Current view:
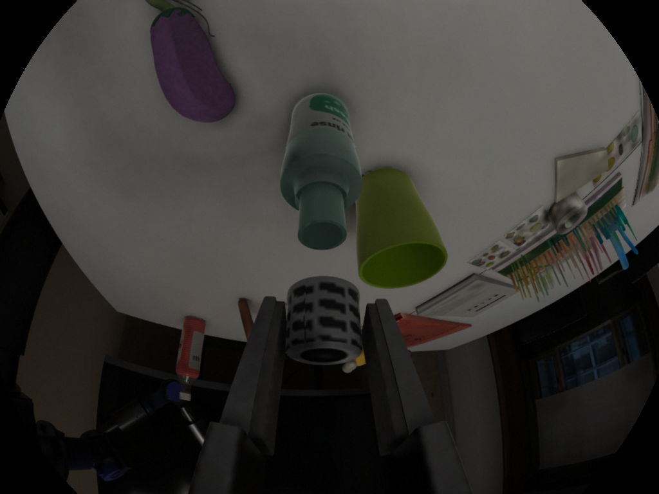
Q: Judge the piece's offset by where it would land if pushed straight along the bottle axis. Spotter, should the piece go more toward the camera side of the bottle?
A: Yes

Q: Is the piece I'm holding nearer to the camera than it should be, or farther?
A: It's farther than it should be.

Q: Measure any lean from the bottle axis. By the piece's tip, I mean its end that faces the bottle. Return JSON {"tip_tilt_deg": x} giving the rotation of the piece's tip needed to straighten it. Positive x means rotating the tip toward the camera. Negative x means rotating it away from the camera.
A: {"tip_tilt_deg": 8}
